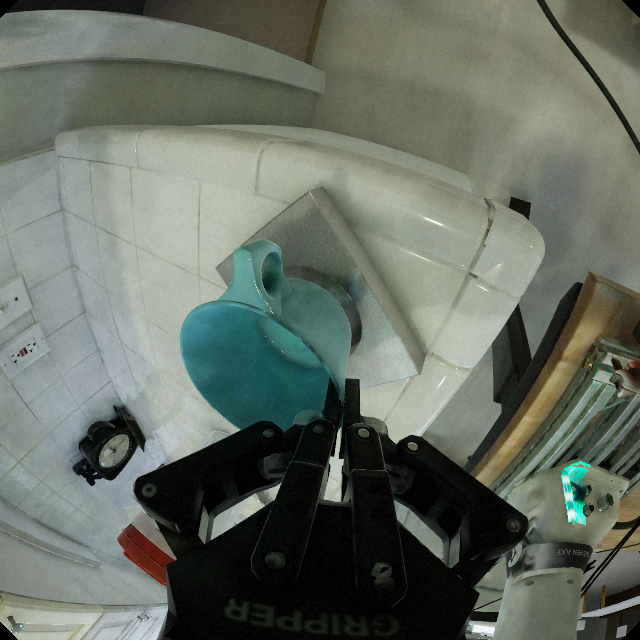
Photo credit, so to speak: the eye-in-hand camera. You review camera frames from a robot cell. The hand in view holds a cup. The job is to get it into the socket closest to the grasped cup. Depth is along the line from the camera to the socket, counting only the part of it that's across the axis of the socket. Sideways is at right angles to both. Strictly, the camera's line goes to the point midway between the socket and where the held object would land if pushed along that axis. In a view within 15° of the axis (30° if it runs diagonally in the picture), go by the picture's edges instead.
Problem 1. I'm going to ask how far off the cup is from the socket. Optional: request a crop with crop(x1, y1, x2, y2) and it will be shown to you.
crop(190, 230, 390, 430)
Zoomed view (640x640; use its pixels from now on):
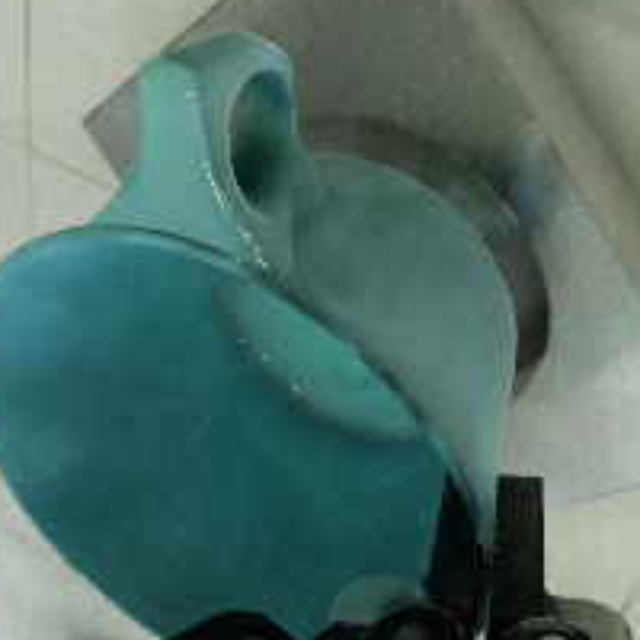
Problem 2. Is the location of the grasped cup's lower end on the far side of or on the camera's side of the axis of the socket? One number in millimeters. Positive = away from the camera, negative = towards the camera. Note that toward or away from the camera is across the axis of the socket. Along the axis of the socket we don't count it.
-3
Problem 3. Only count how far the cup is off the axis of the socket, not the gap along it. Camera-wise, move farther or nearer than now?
Farther
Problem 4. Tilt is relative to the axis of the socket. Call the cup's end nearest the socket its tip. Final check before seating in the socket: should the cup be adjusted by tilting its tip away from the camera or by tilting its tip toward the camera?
It should be adjusted by tilting its tip 2° toward the camera.
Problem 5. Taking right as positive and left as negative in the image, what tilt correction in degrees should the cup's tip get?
3°
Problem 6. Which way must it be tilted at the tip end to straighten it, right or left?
right
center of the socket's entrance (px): x=379, y=281
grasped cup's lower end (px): x=360, y=300
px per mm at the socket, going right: 4.6
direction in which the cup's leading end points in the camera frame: [0.36, -0.51, 0.78]
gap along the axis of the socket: 12 mm
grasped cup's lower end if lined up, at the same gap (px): x=352, y=310
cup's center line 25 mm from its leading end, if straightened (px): x=298, y=367
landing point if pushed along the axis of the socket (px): x=386, y=272
